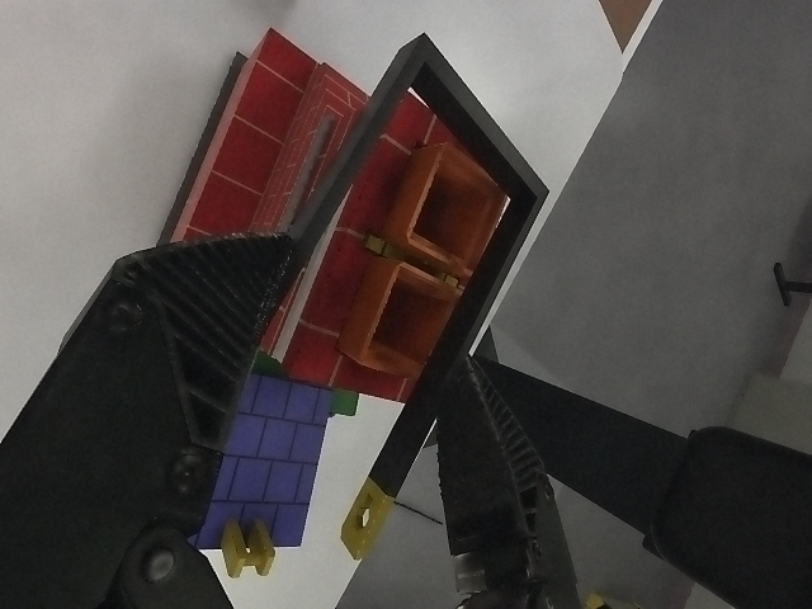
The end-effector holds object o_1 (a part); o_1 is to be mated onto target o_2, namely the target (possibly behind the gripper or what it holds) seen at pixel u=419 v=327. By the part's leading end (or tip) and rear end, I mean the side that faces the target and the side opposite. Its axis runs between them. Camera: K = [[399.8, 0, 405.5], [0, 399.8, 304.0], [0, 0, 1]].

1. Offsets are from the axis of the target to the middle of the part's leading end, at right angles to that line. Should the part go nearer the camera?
No

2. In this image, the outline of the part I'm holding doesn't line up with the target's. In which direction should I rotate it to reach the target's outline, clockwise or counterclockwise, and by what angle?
Counterclockwise, 9.3°.

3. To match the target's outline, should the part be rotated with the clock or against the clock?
against
